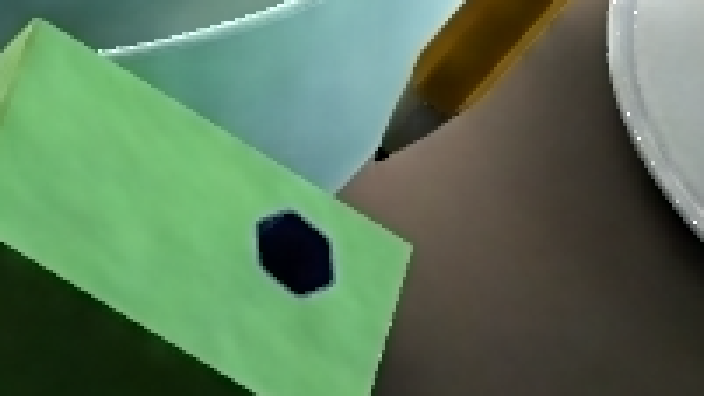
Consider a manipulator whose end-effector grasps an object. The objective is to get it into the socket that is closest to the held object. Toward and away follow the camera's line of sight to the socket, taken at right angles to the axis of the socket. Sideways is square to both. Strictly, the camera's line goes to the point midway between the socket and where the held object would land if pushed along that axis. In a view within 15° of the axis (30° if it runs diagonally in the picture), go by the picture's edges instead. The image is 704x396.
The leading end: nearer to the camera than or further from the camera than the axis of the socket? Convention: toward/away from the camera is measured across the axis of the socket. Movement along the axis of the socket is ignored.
Nearer
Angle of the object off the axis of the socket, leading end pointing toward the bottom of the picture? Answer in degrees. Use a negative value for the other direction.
+5
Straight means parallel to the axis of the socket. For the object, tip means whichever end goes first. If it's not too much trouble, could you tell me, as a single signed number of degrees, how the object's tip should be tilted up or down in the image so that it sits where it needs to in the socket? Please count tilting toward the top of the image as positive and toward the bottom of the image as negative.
+5°
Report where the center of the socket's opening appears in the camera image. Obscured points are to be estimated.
[295, 253]
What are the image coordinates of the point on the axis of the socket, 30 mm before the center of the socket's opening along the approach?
[449, 119]
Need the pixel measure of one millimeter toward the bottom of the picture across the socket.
9.5
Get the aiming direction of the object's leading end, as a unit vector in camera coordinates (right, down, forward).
[-0.43, 0.59, 0.69]
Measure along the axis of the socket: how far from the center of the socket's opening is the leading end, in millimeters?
26.1 mm
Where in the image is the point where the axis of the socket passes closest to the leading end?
[428, 137]
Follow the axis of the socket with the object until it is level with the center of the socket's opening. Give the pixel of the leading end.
[242, 277]
